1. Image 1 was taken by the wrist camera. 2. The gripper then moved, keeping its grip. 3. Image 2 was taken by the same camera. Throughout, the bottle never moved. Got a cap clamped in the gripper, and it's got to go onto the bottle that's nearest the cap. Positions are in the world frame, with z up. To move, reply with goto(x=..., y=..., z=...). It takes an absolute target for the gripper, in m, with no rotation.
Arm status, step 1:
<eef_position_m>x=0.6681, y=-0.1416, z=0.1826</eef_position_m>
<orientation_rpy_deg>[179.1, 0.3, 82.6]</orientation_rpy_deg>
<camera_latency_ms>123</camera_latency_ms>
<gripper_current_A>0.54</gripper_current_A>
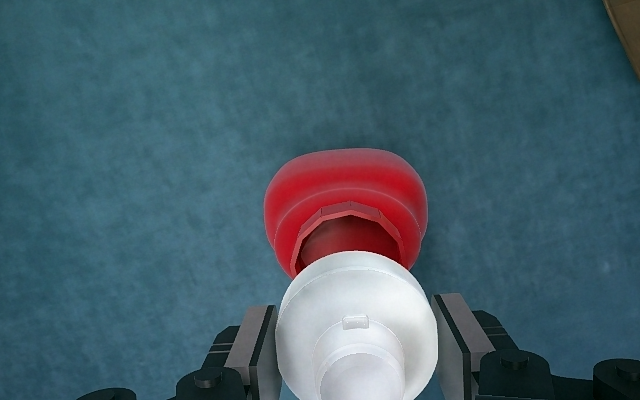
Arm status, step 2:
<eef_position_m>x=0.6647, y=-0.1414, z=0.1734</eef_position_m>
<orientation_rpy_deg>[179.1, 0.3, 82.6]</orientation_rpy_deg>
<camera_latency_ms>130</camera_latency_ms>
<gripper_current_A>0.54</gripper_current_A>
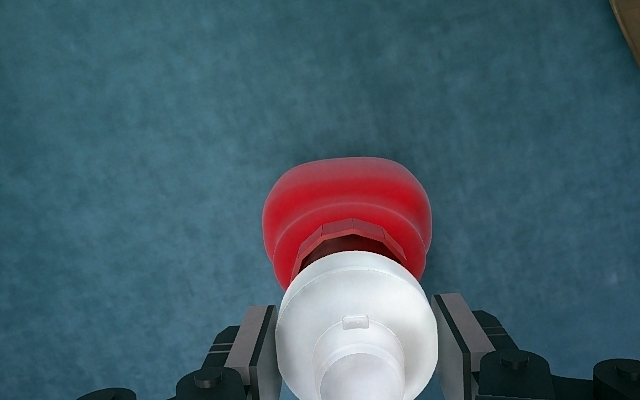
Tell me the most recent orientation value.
[179.1, 0.3, 82.6]

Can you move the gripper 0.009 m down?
goto(x=0.6647, y=-0.1414, z=0.1644)
